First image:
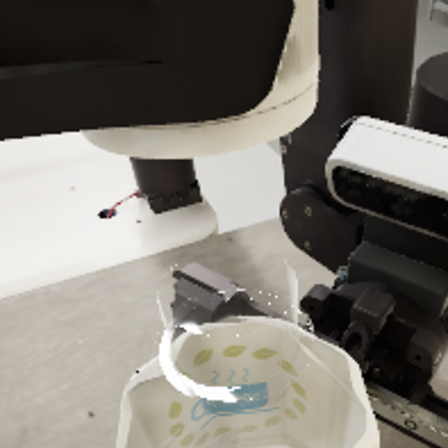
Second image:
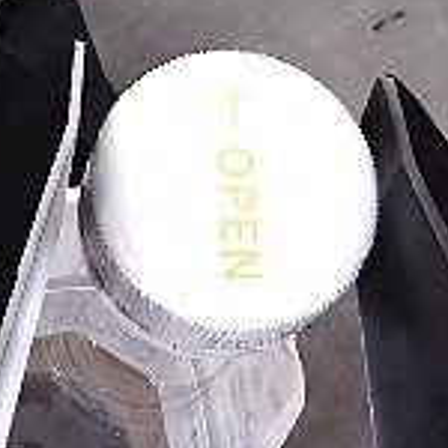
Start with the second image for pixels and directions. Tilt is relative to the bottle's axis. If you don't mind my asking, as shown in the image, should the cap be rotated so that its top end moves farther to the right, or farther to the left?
Its top end should move 2° farther to the right.
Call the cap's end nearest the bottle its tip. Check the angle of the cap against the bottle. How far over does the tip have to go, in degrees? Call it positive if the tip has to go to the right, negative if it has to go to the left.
-2°
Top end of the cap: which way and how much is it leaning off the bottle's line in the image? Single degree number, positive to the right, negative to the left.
-2°
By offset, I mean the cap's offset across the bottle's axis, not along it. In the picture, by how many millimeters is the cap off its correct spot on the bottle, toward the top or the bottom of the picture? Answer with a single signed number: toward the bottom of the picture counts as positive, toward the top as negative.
+1 mm
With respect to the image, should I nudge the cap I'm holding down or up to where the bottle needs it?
up
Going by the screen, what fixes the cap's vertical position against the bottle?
Bring it higher
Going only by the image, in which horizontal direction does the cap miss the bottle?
Leftward
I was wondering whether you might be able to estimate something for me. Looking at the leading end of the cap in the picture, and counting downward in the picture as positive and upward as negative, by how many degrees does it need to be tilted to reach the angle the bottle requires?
+2°
